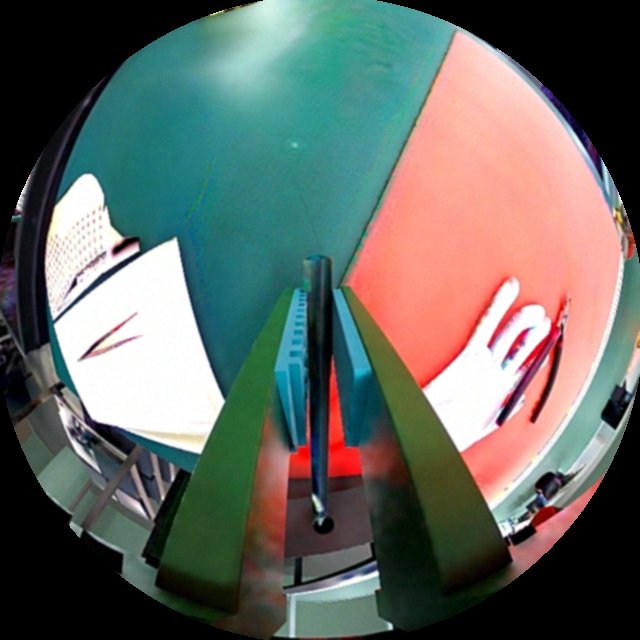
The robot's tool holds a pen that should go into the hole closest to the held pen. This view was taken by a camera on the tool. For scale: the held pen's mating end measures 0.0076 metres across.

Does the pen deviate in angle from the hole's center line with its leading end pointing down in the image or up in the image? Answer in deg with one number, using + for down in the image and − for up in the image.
25
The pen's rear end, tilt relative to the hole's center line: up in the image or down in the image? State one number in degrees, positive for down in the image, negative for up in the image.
-25
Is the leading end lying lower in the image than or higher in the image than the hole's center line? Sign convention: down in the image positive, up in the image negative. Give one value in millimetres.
0
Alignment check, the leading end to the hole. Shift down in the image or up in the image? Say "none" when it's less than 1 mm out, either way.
none
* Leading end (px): x=320, y=524
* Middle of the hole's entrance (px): x=323, y=524
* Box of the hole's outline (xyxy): [312, 515, 334, 533]
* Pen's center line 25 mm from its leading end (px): x=319, y=502
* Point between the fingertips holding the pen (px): x=318, y=319
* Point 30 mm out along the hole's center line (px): x=323, y=520
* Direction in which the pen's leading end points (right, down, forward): [0.00, 0.99, 0.14]
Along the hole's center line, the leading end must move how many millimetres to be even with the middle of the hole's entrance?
Can't tell exactly when looking along the axis: probably 0 to 15 mm. A side view would help.
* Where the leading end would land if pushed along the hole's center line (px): x=320, y=524
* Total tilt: 25°
